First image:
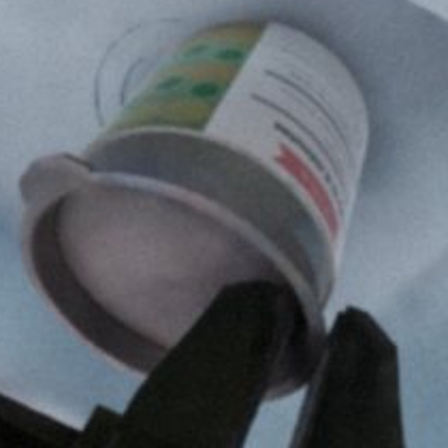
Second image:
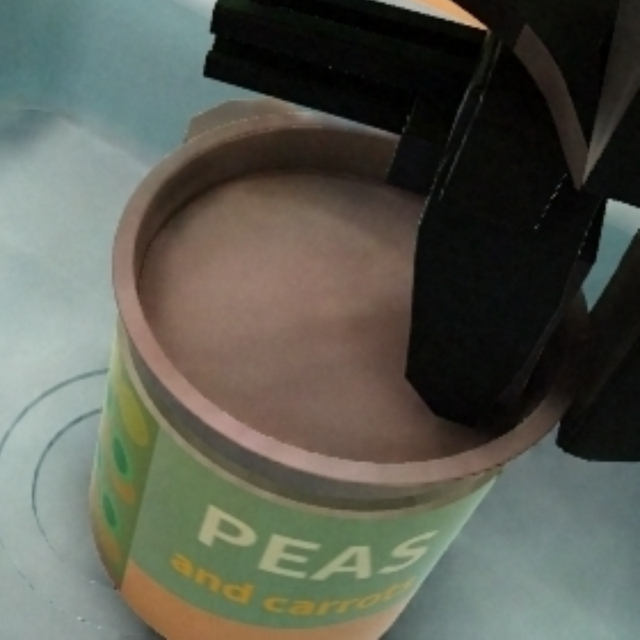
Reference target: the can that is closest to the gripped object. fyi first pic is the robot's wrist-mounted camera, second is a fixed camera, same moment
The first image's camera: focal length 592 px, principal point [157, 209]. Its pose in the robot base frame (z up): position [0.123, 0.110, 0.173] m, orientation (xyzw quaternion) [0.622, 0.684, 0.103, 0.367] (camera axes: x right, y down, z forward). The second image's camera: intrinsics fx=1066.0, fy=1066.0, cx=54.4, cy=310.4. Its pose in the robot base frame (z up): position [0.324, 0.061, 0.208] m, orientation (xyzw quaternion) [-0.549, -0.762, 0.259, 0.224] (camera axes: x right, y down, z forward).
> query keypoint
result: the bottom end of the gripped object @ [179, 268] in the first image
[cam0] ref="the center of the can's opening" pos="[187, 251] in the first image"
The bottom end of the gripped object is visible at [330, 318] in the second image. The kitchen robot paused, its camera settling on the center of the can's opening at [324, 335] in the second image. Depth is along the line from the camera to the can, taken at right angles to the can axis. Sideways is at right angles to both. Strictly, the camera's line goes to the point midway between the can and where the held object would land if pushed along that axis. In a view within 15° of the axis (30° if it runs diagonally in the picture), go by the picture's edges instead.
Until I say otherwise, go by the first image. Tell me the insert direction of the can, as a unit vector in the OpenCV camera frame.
[0.37, -0.60, 0.71]
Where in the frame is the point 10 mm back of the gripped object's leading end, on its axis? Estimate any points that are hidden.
[161, 302]
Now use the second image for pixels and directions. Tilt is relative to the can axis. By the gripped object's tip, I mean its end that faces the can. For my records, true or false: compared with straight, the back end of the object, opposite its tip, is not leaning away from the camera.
True
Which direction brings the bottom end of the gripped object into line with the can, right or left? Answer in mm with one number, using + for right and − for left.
0
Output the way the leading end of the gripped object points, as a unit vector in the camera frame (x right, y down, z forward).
[-0.02, 0.61, 0.80]
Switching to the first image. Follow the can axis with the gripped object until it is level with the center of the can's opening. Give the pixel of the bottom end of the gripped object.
[187, 254]
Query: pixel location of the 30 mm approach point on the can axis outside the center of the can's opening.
[132, 357]
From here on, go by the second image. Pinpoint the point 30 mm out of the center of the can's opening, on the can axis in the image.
[381, 192]
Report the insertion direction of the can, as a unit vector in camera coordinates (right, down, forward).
[-0.06, 0.64, 0.77]
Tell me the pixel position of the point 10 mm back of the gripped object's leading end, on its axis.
[346, 276]
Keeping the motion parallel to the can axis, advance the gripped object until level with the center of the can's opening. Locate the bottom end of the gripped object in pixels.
[322, 338]
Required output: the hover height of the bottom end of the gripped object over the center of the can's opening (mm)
5 mm
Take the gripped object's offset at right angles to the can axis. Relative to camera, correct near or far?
Far
